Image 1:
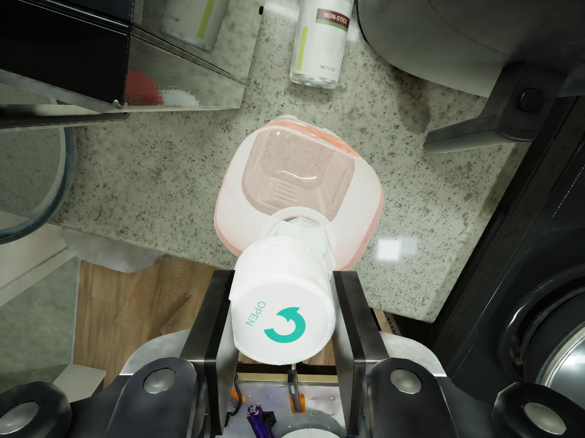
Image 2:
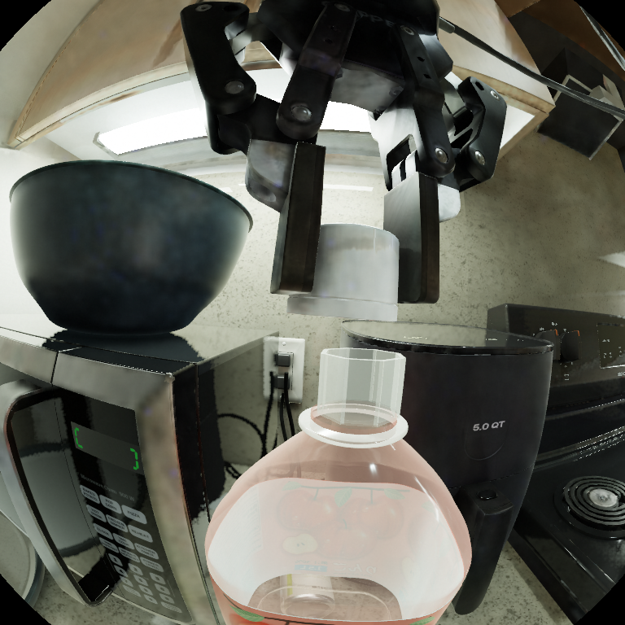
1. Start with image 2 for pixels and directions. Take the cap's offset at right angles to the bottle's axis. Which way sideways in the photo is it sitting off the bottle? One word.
left

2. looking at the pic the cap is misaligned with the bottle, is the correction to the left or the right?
to the right

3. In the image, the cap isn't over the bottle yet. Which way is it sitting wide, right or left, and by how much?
Left, 6.8 mm

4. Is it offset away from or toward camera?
Toward

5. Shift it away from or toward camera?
Away
